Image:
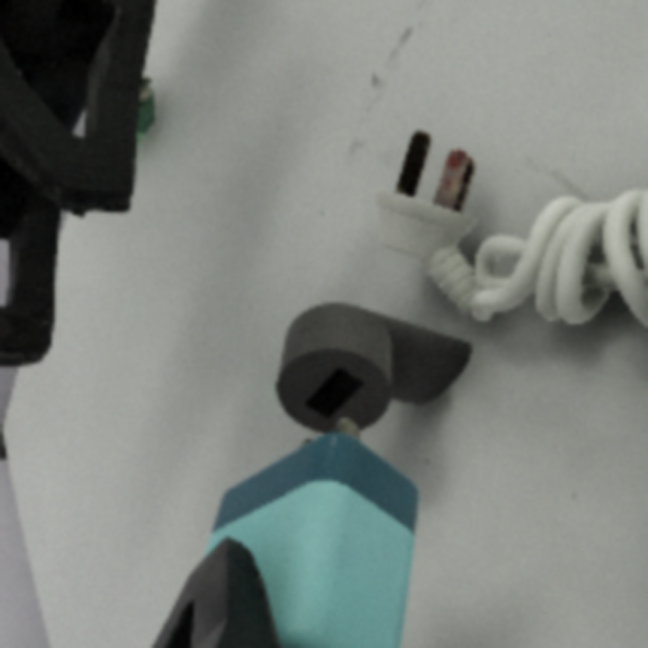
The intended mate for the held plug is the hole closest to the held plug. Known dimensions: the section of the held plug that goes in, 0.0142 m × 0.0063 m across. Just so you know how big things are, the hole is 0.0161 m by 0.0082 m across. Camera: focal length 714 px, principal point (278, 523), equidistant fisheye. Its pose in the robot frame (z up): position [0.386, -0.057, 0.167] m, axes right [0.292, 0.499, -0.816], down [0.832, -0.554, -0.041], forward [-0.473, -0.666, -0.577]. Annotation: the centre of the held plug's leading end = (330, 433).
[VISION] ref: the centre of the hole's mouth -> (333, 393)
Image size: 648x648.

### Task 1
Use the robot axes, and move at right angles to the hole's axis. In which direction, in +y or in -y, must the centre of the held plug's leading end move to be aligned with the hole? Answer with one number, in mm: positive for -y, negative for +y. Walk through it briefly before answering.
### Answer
Move right ≈ -0.2 mm, along [0.40, 0.48, -0.78]
Move away from the camera ≈ 9.8 mm, along [0.14, -0.88, -0.46]
y: -0.2 × 0.48 + 9.8 × -0.88 = -8.7 mm
So: 8.7
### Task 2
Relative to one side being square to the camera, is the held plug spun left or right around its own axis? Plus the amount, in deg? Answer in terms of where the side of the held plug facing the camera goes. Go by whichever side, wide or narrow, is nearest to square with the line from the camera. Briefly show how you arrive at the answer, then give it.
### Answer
Across its leading end, its midline runs from (321, 426) to (338, 439)
Square to the camera, that would run from (319, 430) to (341, 435)
So it's rolled about 35° right
So: 35 degrees right
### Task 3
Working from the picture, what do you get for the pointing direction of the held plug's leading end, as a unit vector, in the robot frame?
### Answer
[-0.88, 0.21, -0.43]
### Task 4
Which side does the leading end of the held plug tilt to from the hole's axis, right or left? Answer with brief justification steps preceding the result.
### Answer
Leading end at (330, 433)
50 mm back along its center line: (287, 634)
If it were straight, that would be at (310, 623)
The difference has a component of 22.7 px left
At about 5.36 px/mm, that's 22.7 / 5.36 = 4.2 mm
Its rear end leans asin(4.2 / 50) = 5° that way, so its leading end points right
So: Right
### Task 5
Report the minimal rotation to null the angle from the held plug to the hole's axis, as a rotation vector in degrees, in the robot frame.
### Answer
[-3, 1, 7]
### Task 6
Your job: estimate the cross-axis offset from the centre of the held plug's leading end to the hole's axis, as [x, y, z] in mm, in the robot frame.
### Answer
[1.3, -8.6, -4.4]
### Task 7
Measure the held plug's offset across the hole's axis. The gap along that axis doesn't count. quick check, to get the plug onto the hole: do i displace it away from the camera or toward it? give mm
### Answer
away from the camera, 9.8 mm
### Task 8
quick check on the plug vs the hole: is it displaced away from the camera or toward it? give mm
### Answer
toward the camera, 9.8 mm
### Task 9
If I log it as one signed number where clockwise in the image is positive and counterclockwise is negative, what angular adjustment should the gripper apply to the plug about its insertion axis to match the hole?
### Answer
-9°
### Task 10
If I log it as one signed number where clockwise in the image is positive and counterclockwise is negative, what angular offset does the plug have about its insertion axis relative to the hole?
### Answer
9°
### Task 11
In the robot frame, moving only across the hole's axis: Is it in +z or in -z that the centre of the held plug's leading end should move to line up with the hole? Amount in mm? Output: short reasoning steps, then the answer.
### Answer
Move right ≈ -0.2 mm, along [0.40, 0.48, -0.78]
Move away from the camera ≈ 9.8 mm, along [0.14, -0.88, -0.46]
z: -0.2 × -0.78 + 9.8 × -0.46 = -4.4 mm
So: 4.4 mm -z
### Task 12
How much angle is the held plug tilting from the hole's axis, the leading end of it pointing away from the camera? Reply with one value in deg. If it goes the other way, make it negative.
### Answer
-6
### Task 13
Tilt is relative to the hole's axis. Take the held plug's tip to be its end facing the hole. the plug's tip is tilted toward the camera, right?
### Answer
yes
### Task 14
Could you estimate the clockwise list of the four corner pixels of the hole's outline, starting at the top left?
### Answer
(338, 367), (364, 382), (329, 418), (303, 404)
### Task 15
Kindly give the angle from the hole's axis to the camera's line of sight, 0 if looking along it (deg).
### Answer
41
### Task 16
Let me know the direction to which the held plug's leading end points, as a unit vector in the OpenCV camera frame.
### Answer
[0.20, -0.83, 0.52]
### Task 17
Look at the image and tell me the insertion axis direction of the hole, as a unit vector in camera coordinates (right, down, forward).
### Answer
[0.12, -0.78, 0.62]
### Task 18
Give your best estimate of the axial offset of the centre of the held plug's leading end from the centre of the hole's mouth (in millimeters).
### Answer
25.0
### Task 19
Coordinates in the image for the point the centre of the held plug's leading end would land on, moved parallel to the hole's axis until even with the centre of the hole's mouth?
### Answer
(337, 364)
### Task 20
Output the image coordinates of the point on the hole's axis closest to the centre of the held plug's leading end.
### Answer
(326, 462)
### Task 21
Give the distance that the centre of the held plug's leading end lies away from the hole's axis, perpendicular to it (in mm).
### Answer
9.8
